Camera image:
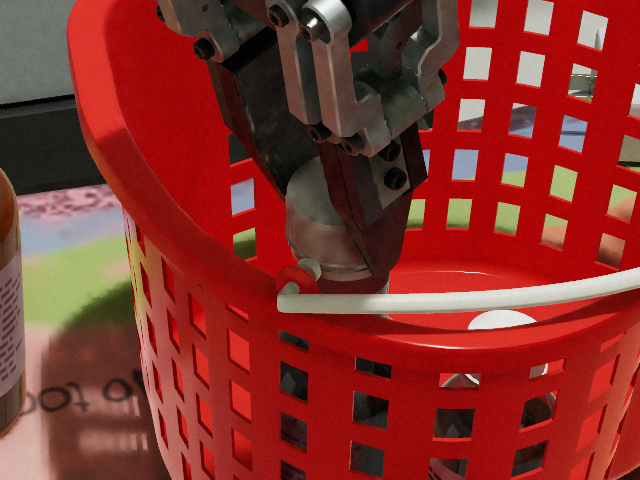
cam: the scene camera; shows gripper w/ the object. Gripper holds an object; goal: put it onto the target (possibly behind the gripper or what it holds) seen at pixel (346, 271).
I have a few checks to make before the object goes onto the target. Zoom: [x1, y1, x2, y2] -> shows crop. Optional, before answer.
[240, 170, 410, 340]
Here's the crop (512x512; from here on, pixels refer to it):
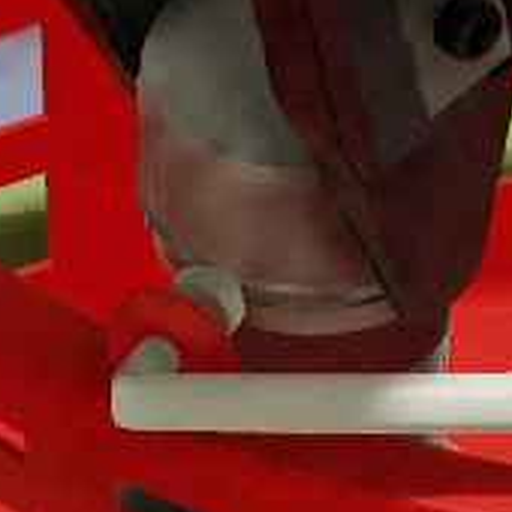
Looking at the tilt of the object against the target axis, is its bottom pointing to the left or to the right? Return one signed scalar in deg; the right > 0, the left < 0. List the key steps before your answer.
Bottom at (321, 218)
10 mm back along its center line: (314, 131)
If it were straight, that would be at (327, 124)
The difference has a component of 11.7 px to the left
At about 12.01 px/mm, that's 11.7 / 12.01 = 1.0 mm
Its tail end leans asin(1.0 / 10) = 6° that way, so its bottom points to the right
=> 6
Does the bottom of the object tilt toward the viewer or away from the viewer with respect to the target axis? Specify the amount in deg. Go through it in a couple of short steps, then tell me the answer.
Bottom at (321, 218)
10 mm back along its center line: (314, 131)
If it were straight, that would be at (327, 124)
The difference has a component of 7.3 px toward the viewer
At about 7.3 px/mm, that's 7.3 / 7.3 = 1.0 mm
Its tail end leans asin(1.0 / 10) = 6° that way, so its bottom points away from the viewer
=> 6° away
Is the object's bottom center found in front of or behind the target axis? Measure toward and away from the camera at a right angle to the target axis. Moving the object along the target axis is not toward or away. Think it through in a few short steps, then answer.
Bottom at (321, 218), target at (321, 305)
Gap along the axis ≈ 7.0 mm
Pushed straight on, it lands at (316, 283)
Its miss has a component of 21.3 px away from the viewer
Scale that way ≈ 7.39 px/mm
Offset = 21.3 / 7.39 = 2.9 mm
=> Behind
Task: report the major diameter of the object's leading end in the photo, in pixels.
341
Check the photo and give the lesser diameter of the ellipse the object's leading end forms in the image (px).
234
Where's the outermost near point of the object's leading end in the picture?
(315, 338)
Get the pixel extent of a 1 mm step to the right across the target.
11.8
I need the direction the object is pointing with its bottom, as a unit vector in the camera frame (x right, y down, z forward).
[0.06, 0.72, 0.69]
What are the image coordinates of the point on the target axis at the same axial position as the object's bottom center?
(325, 240)
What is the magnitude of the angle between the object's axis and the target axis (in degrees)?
8
